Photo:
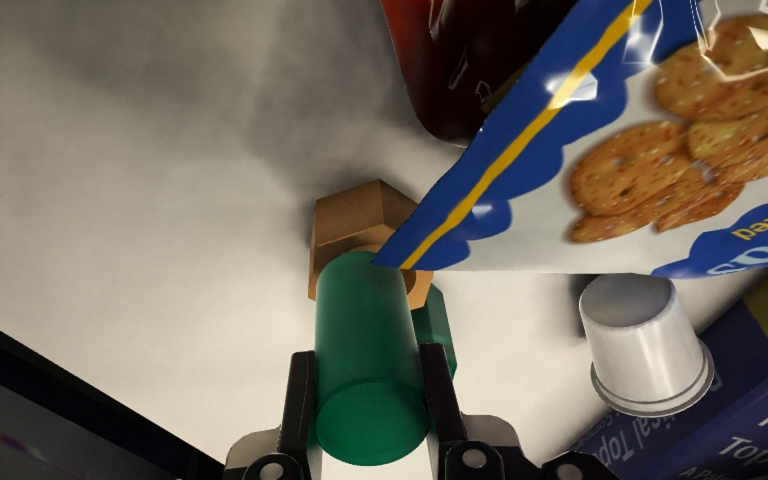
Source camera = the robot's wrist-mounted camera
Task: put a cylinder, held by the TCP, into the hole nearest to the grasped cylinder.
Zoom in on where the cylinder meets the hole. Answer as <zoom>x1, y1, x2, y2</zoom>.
<zoom>150, 90, 540, 480</zoom>
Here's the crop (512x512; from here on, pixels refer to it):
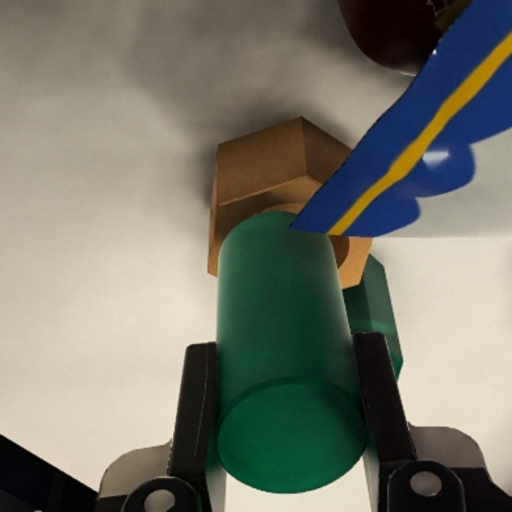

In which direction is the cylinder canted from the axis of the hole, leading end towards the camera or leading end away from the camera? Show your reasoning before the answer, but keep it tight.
If it were straight, the cylinder would be seen about 45° from end-on
It's seen about 32° from end-on
Its rear end leans 45 - 32 = 13° towards the camera, so its leading end points away from the camera
Final answer: Away

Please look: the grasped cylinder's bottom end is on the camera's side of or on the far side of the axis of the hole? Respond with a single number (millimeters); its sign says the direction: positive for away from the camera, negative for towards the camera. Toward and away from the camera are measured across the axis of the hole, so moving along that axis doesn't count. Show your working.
Leading end at [276, 260], hole at [291, 247]
Gap along the axis ≈ 11.3 mm
Pushed straight in, it lands at [275, 230]
Its miss has a component of 18.5 px towards the camera
Scale that way ≈ 2.68 px/mm
Offset = 18.5 / 2.68 = 6.9 mm
Final answer: -6.9

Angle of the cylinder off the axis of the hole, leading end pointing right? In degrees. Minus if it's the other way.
-1
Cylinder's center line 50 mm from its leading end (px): [285, 395]
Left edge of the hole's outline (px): [232, 251]
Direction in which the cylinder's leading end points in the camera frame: [-0.07, -0.46, 0.88]
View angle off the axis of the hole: 44°
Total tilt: 13°
